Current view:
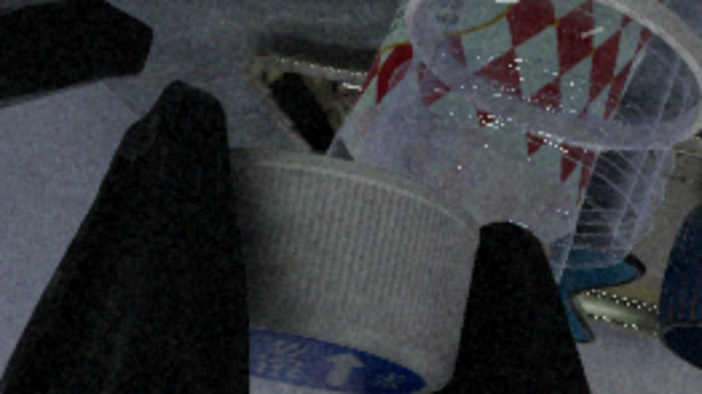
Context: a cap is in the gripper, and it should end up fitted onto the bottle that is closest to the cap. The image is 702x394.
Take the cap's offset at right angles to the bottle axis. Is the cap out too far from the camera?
Yes

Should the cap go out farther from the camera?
No

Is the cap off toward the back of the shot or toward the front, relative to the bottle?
Toward the back

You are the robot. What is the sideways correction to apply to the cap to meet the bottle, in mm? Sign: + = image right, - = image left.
+15 mm

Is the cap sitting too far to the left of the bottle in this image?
Yes

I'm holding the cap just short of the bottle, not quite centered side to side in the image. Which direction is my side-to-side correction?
Rightward.

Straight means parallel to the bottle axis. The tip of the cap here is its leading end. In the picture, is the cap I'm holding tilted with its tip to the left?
Yes

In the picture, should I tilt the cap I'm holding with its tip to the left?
No

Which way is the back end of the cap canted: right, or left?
It's canted right.
